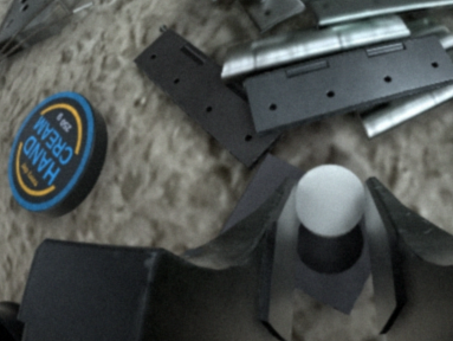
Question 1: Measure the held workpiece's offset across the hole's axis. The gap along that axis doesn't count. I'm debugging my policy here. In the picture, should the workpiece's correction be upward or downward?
Downward
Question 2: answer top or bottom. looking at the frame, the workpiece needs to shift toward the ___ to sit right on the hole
bottom
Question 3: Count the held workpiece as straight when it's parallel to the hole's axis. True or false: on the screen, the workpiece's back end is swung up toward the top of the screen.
False
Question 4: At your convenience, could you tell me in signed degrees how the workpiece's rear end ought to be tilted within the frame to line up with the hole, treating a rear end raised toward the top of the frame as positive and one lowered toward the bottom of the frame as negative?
+5°
